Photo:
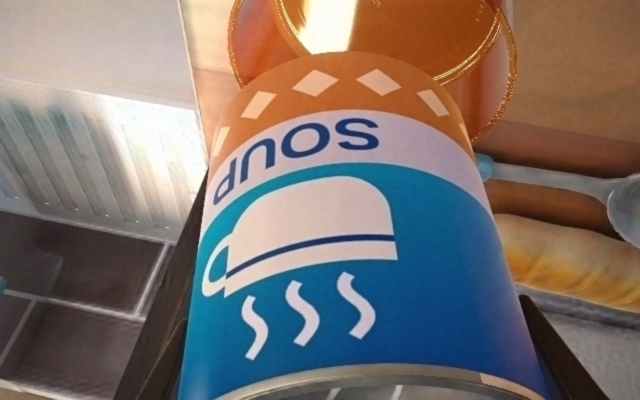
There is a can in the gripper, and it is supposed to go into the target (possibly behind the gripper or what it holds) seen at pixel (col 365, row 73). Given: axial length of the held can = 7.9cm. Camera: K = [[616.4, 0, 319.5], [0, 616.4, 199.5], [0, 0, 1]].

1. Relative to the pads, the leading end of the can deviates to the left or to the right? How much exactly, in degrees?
1° left
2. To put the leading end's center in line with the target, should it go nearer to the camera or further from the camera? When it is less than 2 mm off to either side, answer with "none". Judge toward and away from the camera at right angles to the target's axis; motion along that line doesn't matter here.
none
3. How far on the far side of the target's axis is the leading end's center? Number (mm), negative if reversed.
-1
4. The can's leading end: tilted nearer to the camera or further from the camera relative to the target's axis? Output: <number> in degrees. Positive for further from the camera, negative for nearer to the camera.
9
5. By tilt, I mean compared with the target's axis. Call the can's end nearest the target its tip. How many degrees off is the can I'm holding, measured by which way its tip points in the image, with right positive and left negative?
-13°
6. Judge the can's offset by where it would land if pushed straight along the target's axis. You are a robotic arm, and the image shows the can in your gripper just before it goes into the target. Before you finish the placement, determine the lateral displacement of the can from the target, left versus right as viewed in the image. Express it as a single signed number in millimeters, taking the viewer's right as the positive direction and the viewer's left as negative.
-1 mm
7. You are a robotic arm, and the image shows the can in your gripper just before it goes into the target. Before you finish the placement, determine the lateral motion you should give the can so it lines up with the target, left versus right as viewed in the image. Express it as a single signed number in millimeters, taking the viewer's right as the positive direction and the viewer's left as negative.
+1 mm
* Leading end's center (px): (339, 159)
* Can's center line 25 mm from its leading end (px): (345, 232)
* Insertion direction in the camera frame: [0.21, -0.78, 0.59]
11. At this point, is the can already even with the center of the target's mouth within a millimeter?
No
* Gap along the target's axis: 35 mm
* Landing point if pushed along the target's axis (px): (362, 71)
